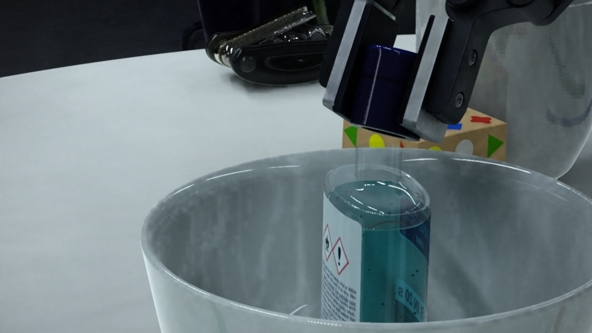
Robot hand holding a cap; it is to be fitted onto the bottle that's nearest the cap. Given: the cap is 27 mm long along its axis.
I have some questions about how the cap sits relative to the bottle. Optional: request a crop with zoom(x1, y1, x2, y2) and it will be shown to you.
zoom(290, 10, 490, 210)
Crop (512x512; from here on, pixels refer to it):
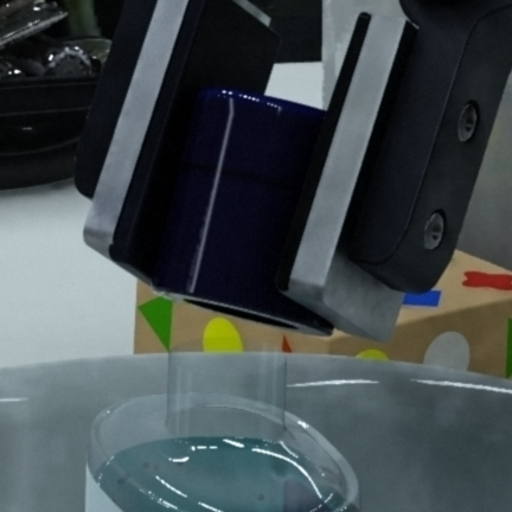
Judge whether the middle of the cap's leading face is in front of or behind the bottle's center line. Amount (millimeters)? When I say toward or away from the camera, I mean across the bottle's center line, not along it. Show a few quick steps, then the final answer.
Leading end at (240, 314), bottle at (223, 424)
Gap along the axis ≈ 14.4 mm
Pushed straight on, it lands at (237, 420)
Its miss has a component of 4.4 px away from the viewer
Scale that way ≈ 2.67 px/mm
Offset = 4.4 / 2.67 = 1.6 mm
=> 1.6 mm behind
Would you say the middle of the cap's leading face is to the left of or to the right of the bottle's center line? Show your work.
Leading end at (240, 314), bottle at (223, 424)
Gap along the axis ≈ 14.4 mm
Pushed straight on, it lands at (237, 420)
Its miss has a component of 13.6 px to the right
Scale that way ≈ 7.84 px/mm
Offset = 13.6 / 7.84 = 1.7 mm
=> Right
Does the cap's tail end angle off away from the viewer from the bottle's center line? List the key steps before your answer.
If it were straight, the cap would be seen about 72° from end-on
It's seen about 94° from end-on
Its tail end leans 94 - 72 = 22° away from the viewer, so its leading end points toward the viewer
=> Yes
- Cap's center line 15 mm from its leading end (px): (269, 199)
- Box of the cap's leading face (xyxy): [149, 290, 332, 337]
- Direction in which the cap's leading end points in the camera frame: [-0.25, 0.97, -0.03]
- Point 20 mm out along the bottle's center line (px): (227, 275)
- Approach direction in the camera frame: [-0.01, 0.94, 0.34]
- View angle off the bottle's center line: 70°
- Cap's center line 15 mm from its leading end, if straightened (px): (243, 200)
